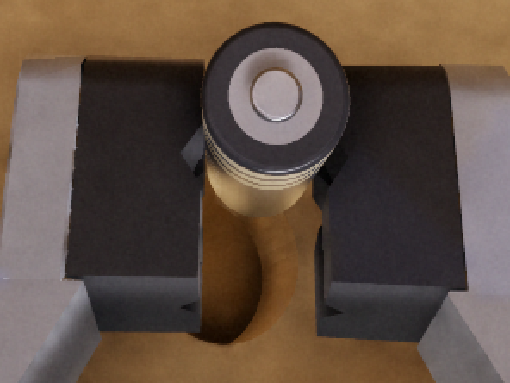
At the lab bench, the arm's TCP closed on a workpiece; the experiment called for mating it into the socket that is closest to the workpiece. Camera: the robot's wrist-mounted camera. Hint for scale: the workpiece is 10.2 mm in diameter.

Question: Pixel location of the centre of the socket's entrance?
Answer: (222,257)
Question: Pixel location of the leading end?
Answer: (258,162)
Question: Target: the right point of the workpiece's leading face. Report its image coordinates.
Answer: (310,163)
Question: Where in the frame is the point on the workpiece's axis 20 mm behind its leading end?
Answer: (264,138)
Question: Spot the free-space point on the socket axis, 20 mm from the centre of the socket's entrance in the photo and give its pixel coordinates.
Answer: (278,226)
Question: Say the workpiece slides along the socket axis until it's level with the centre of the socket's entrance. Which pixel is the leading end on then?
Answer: (232,181)
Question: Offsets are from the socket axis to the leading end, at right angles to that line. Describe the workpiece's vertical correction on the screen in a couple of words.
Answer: Move it down
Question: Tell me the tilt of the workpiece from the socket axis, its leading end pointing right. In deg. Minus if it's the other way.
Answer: +14
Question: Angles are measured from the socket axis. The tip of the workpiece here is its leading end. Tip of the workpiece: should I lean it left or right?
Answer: Left.
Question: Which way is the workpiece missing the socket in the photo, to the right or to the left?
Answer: It's missing it to the right.
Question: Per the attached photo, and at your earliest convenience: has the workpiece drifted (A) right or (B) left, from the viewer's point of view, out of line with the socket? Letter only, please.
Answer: A
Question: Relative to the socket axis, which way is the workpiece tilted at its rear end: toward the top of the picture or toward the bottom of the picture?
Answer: Down
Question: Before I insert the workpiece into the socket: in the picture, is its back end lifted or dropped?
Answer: Dropped
